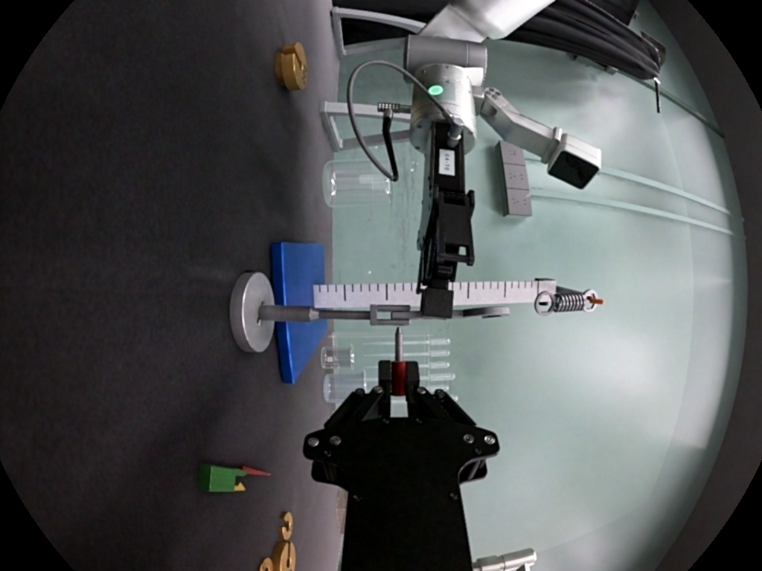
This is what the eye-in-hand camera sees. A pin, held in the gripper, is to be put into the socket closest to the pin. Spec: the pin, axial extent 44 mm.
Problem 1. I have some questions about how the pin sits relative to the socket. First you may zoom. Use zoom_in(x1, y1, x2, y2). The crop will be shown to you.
zoom_in(340, 280, 440, 380)
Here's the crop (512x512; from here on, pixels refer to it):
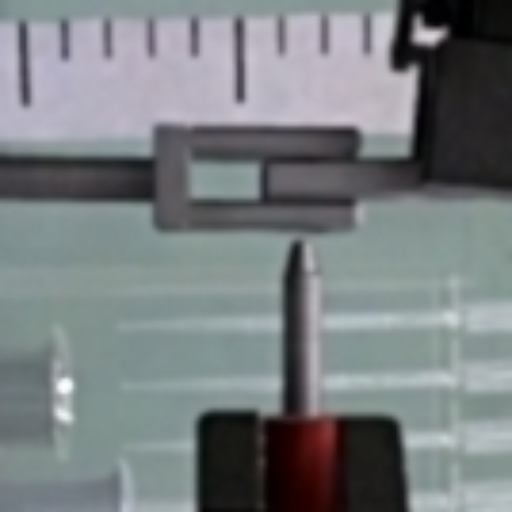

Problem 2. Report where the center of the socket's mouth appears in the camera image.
[304, 231]

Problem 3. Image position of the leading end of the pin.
[302, 240]

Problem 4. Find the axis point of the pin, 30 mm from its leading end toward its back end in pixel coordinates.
[300, 482]

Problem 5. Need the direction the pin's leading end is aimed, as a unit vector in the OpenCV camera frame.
[0.01, -0.98, 0.19]

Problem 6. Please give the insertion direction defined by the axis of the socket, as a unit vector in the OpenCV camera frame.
[0.01, -0.98, 0.19]

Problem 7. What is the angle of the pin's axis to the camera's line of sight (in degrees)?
87 deg

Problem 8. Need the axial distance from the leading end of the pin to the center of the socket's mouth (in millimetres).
1 mm

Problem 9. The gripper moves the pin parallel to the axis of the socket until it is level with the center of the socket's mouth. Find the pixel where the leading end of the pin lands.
[302, 228]

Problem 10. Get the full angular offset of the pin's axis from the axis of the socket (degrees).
0 deg
